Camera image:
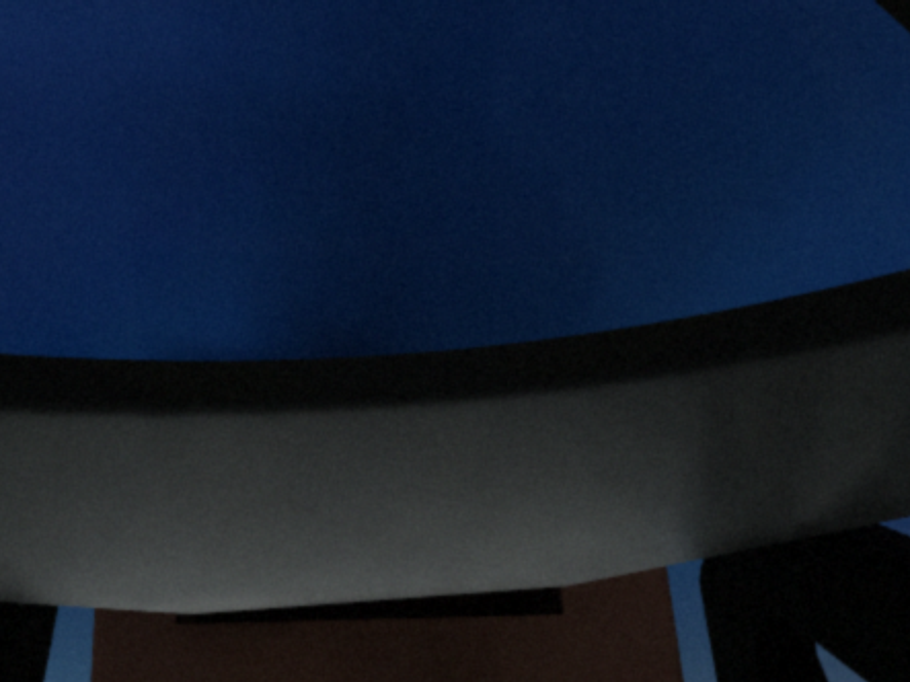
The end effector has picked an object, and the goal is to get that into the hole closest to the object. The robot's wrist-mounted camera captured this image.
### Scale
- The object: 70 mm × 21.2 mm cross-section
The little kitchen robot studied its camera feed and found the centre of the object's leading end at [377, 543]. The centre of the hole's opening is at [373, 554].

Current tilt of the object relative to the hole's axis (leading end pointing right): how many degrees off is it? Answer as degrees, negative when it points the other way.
1

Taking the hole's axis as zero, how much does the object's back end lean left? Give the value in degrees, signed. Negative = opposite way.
1

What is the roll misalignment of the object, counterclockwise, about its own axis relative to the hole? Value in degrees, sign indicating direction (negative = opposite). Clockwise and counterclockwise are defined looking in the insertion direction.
2

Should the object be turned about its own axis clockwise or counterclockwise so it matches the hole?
Clockwise

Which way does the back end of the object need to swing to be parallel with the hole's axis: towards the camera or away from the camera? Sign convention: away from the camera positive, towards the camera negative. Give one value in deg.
15

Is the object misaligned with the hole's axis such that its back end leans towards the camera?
Yes

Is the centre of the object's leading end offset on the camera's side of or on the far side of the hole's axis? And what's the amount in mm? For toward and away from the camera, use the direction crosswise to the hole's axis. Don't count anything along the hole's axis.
1.8 mm to the camera's side
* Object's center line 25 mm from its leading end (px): [379, 527]
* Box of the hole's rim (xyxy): [175, 491, 563, 624]
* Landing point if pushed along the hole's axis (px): [372, 562]
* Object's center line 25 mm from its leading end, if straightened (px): [391, 488]
